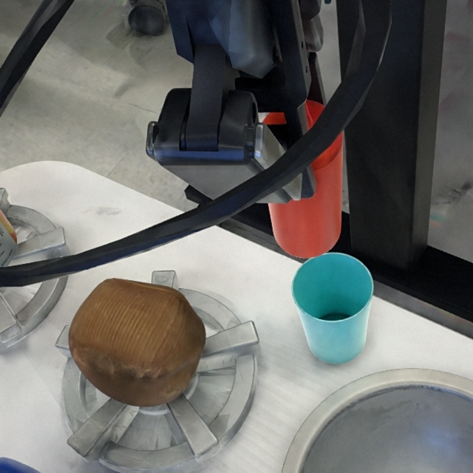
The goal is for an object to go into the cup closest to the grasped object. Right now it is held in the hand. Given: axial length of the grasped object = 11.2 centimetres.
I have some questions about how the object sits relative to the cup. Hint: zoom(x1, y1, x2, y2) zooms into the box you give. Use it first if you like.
zoom(210, 210, 450, 450)
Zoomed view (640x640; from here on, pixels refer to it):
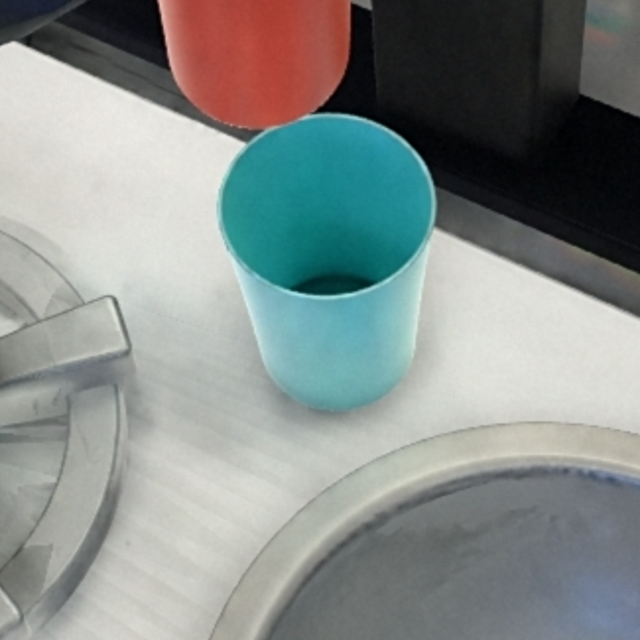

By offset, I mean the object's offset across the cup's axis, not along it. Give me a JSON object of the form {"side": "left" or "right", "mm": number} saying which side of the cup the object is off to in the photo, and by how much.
{"side": "left", "mm": 10.5}

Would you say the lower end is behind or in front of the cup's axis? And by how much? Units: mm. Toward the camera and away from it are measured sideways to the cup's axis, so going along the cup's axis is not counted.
10.4 mm in front

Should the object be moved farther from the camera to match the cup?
Yes

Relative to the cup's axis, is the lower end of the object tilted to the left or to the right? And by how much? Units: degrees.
1° left

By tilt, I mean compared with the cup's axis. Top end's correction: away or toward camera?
away

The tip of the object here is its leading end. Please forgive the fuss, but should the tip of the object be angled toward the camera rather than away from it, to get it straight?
Yes

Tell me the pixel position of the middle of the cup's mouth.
(325, 203)

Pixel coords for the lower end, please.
(258, 50)

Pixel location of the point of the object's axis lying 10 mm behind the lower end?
(256, 26)

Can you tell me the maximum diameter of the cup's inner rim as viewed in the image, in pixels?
210

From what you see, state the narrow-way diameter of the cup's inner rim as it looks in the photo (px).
178

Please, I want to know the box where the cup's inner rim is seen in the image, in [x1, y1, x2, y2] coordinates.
[222, 116, 431, 295]

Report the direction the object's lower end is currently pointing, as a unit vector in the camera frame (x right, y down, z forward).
[0.12, 0.44, 0.89]

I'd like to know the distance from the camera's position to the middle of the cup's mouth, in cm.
44.3 cm

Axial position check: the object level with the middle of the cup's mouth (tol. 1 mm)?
no

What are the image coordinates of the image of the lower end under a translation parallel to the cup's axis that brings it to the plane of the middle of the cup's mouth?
(282, 247)

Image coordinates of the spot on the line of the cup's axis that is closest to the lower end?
(308, 1)
